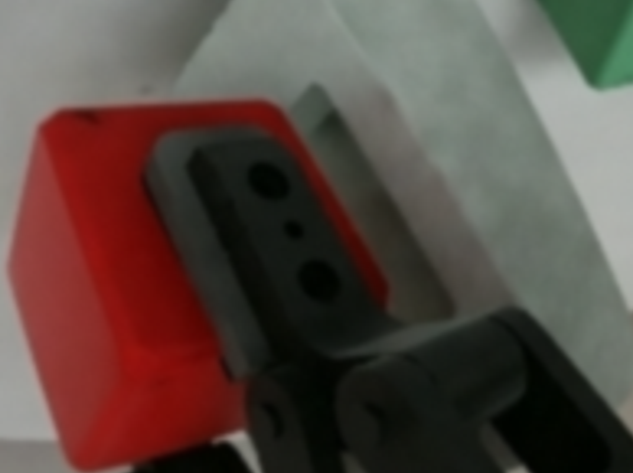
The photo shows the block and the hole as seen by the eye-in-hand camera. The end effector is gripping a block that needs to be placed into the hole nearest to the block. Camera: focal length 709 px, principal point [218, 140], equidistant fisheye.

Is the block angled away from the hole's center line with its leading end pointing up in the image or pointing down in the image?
down
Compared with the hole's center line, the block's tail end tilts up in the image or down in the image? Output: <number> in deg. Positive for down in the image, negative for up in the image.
-5
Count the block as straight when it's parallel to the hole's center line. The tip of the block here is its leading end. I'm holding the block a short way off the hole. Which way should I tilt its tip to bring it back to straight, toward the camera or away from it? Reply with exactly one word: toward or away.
away
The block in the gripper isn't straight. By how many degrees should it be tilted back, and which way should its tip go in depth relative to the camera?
7°, tip away from the camera
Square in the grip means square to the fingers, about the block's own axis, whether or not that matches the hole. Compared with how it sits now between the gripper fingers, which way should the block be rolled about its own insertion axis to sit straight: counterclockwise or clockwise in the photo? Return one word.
clockwise
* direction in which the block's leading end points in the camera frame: [0.86, -0.07, 0.51]
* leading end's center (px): [283, 265]
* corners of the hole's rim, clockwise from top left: [316, 77], [461, 314], [295, 412], [195, 216]
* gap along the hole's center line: 7.0 mm
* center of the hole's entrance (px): [306, 259]
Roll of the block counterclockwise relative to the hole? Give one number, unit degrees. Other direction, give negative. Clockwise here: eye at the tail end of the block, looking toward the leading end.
+8
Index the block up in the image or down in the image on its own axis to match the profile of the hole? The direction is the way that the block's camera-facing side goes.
down
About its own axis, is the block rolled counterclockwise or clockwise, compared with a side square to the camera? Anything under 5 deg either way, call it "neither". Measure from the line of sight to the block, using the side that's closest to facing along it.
counterclockwise
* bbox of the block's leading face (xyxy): [199, 94, 405, 418]
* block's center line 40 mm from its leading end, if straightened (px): [108, 315]
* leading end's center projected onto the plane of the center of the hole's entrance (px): [308, 257]
